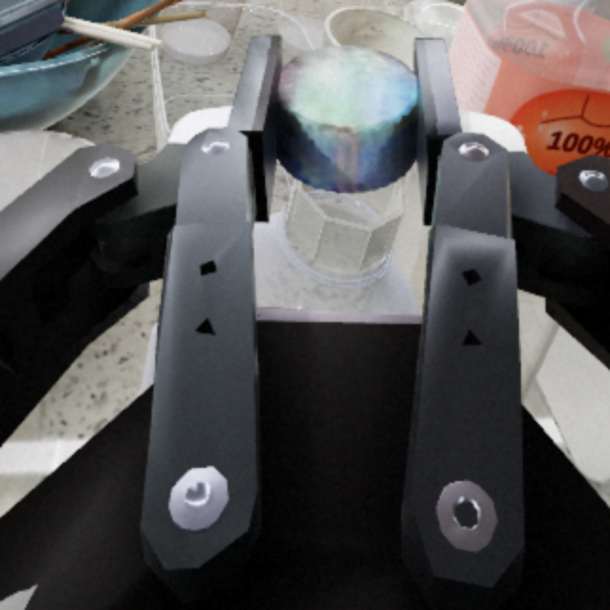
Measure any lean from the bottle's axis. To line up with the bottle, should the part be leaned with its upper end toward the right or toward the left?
Its upper end should be leaned toward the right.

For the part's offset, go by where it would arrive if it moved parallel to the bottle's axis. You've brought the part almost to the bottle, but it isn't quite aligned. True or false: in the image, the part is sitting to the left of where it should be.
True

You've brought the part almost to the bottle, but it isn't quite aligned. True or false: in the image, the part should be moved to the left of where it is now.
False

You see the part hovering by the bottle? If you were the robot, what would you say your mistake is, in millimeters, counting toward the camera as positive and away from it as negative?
+5.4 mm

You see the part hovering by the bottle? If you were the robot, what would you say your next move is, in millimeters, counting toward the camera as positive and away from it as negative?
-5.4 mm
